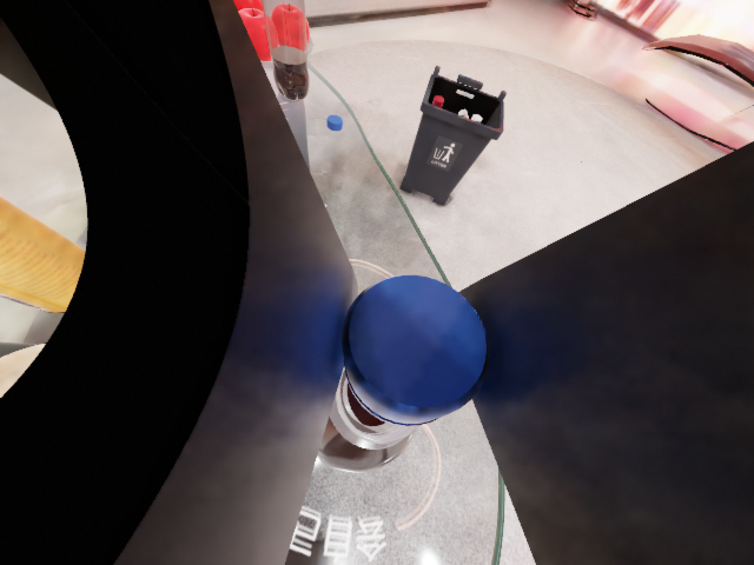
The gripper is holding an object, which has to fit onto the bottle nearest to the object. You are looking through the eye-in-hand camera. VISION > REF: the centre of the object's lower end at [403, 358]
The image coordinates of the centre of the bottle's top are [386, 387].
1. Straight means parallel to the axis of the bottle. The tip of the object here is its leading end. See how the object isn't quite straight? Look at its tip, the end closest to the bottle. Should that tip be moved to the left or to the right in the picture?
Left
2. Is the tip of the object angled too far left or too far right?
Too far right
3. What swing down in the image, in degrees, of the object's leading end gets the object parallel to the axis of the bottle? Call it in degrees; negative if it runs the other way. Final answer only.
-6
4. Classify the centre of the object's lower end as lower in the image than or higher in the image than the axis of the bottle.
higher
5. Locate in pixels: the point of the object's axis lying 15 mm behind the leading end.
[413, 338]
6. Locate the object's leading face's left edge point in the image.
[344, 358]
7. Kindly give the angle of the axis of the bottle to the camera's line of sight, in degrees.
13 degrees
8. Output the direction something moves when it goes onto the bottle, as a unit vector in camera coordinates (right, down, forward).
[-0.17, 0.44, 0.88]
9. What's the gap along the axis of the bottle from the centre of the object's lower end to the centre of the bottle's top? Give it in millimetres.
Unclear when looking along the axis: probably 0 to 11 mm. A side view would settle it.
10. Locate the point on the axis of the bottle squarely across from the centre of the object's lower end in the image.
[391, 385]
